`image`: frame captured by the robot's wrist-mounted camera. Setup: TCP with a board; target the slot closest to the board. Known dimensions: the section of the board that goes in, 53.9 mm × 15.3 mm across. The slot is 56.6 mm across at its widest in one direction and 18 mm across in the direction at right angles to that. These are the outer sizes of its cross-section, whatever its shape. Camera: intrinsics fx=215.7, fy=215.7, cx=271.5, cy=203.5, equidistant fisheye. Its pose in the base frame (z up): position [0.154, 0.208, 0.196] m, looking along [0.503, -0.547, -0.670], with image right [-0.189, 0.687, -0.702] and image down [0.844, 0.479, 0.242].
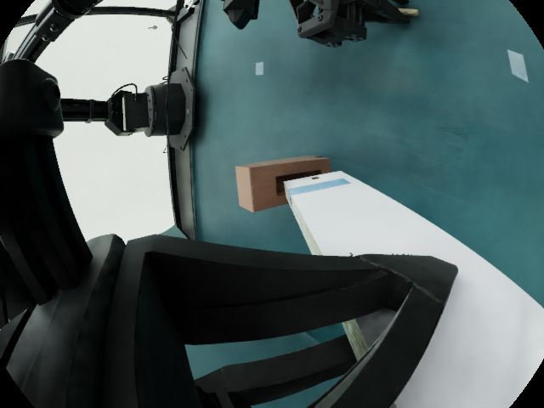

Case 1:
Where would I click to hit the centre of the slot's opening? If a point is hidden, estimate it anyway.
(300, 181)

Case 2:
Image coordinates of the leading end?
(313, 183)

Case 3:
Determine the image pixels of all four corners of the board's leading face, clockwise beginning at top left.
(283, 181), (340, 170), (341, 186), (286, 197)

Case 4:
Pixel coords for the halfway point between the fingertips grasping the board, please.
(423, 293)

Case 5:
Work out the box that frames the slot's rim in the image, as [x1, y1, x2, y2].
[275, 169, 321, 196]

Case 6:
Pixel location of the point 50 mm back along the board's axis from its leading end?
(332, 201)

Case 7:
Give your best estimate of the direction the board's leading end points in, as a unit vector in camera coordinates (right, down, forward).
[-0.08, -0.33, 0.94]

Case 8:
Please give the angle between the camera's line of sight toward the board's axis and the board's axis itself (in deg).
21 degrees

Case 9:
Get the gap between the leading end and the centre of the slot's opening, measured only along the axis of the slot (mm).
17.8 mm

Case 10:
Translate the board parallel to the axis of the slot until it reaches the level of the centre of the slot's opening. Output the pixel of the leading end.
(301, 181)

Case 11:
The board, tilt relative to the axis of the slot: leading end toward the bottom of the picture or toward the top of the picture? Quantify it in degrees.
Up, 11 degrees

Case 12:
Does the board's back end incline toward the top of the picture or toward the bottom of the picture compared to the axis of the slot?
Down

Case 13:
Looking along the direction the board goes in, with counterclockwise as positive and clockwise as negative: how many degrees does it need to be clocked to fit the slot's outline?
-8°

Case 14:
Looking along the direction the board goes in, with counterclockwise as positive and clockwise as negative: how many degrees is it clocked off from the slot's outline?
8°

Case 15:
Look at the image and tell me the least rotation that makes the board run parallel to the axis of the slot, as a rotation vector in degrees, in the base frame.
[-26, -11, 4]

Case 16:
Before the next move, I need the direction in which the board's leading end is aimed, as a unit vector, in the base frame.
[0.21, -0.73, -0.66]

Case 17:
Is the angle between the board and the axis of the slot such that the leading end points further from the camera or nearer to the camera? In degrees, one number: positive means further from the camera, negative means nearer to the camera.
+26

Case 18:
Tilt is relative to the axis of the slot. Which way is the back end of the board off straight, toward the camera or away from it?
Toward the camera, by 26°.

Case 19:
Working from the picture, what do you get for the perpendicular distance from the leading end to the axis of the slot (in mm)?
0.9 mm
